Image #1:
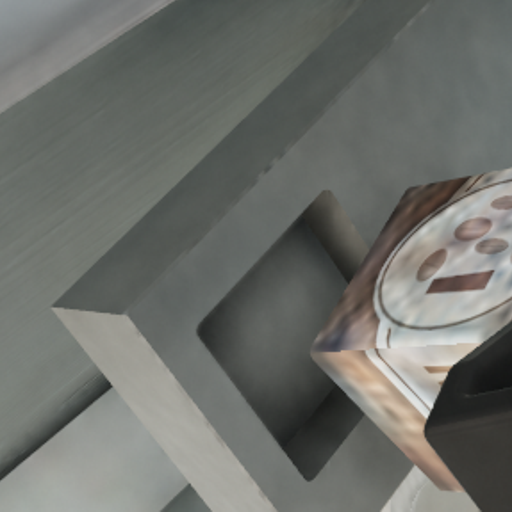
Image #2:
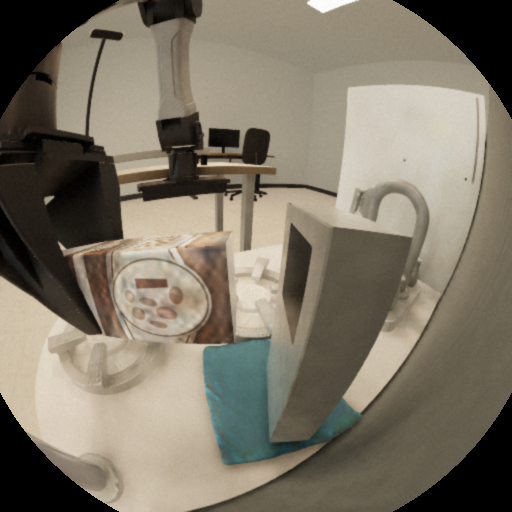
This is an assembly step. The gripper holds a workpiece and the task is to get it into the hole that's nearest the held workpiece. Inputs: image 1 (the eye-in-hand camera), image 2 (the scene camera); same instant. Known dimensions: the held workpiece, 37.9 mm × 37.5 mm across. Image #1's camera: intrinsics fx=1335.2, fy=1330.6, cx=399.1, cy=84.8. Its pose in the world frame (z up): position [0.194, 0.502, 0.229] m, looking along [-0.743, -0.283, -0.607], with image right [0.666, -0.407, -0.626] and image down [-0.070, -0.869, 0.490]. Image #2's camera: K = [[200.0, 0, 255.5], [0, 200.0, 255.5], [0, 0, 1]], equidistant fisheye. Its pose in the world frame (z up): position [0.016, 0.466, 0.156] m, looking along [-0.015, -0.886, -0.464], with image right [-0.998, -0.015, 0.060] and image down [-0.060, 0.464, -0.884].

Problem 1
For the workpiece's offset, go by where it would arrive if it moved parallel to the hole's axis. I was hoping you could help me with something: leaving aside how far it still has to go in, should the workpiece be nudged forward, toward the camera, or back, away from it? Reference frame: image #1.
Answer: forward

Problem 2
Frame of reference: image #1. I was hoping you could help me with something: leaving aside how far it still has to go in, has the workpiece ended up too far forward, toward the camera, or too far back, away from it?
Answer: back

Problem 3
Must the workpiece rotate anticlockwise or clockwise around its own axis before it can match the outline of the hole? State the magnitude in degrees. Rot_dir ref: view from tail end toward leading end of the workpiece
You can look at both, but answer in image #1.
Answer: Clockwise, 7 deg

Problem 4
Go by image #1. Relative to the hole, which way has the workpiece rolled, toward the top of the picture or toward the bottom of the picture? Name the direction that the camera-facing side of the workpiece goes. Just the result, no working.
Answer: Down

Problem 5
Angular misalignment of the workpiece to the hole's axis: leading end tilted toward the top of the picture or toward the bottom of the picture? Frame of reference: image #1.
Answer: Down

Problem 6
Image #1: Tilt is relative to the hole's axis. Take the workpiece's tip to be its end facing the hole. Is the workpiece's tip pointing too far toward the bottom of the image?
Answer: Yes
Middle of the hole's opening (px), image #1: [318, 333]
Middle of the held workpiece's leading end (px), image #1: [427, 336]
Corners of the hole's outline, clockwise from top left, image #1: [327, 185], [426, 335], [309, 485], [193, 329]
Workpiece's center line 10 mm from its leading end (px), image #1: [468, 333]
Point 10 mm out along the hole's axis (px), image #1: [353, 336]
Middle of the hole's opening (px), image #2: [292, 277]
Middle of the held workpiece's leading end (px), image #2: [232, 280]
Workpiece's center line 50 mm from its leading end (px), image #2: [128, 283]
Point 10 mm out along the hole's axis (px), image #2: [268, 276]
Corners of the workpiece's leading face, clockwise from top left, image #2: [232, 230], [237, 300], [235, 345], [225, 244]
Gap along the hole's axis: 24.2 mm
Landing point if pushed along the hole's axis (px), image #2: [290, 283]
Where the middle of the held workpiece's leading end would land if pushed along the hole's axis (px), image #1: [338, 327]

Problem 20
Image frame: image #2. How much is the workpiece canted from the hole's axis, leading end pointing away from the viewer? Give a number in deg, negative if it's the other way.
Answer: +2

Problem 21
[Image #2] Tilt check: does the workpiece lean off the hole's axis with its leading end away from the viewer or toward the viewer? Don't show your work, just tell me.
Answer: Away
